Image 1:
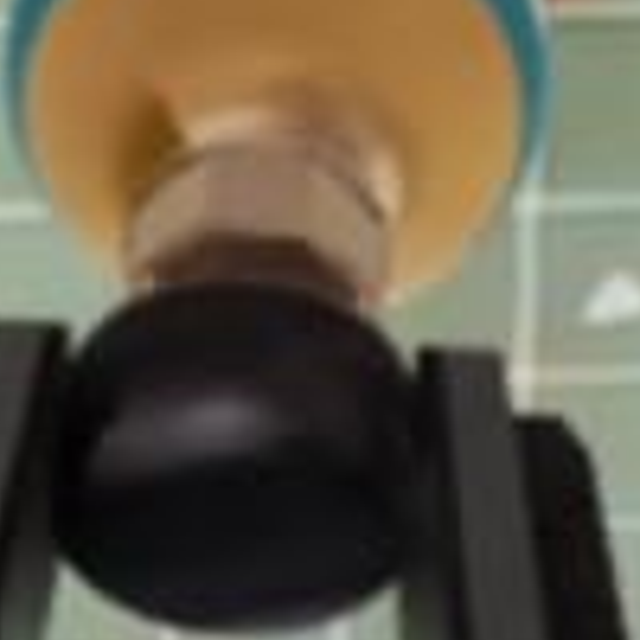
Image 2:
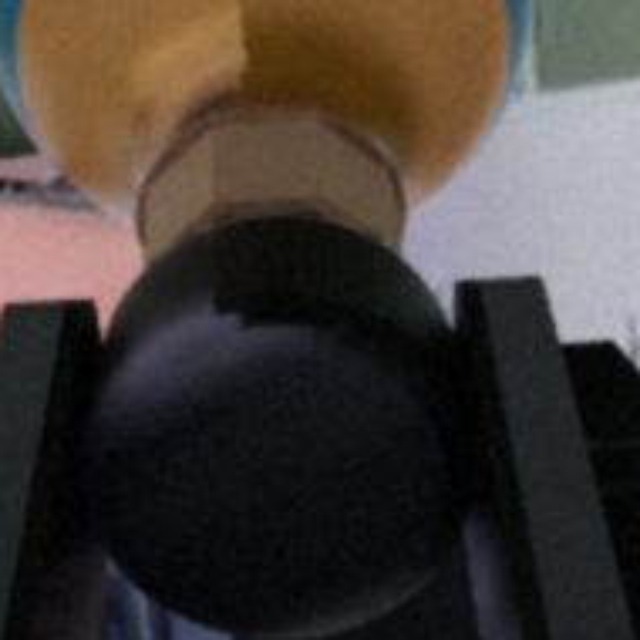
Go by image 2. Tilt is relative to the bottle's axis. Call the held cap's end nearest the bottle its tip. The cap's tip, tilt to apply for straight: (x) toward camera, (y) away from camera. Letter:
x

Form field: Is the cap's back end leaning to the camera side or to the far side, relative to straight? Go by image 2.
The back end leans 13° to the camera side.
